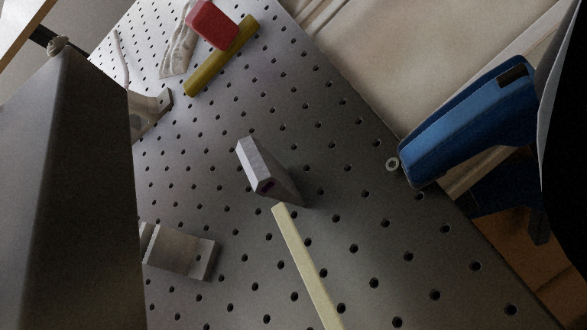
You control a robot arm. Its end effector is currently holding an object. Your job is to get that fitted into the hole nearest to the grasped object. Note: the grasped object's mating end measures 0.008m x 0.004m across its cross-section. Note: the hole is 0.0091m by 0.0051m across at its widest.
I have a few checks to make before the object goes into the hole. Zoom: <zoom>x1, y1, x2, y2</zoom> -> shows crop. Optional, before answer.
<zoom>210, 160, 310, 260</zoom>
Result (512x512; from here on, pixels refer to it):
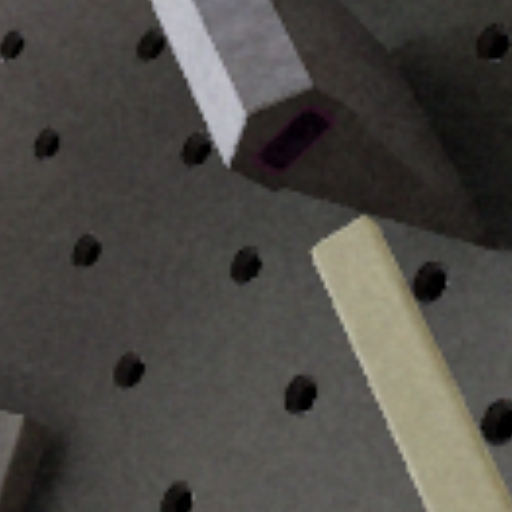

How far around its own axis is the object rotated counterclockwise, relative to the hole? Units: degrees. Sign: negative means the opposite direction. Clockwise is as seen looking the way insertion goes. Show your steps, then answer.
Across its leading end, its midline runs from [314, 255] to [372, 218]
Matched to the hole, that would run from [319, 259] to [368, 214]
So it's rolled about 15° clockwise
Answer: -15

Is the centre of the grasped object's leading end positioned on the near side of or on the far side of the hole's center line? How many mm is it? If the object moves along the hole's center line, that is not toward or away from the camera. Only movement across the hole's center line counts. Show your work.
Leading end at [343, 236], hole at [293, 140]
Gap along the axis ≈ 21.2 mm
Pushed straight in, it lands at [283, 113]
Its miss has a component of 28.7 px to the near side
Scale that way ≈ 5.51 px/mm
Offset = 28.7 / 5.51 = 5.2 mm
Answer: near side, 5.2 mm

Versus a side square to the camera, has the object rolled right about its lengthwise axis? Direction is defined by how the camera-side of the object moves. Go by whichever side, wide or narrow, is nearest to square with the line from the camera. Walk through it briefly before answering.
Across its leading end, its midline runs from [314, 255] to [372, 218]
Square to the camera, that would run from [311, 252] to [375, 221]
So it's rolled about 11° left
Answer: no

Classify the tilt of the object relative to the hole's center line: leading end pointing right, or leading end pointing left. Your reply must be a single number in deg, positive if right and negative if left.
1

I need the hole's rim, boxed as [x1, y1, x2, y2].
[254, 108, 333, 171]

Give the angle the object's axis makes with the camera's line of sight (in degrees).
50°

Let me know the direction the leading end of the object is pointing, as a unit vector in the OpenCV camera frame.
[-0.35, -0.63, 0.69]
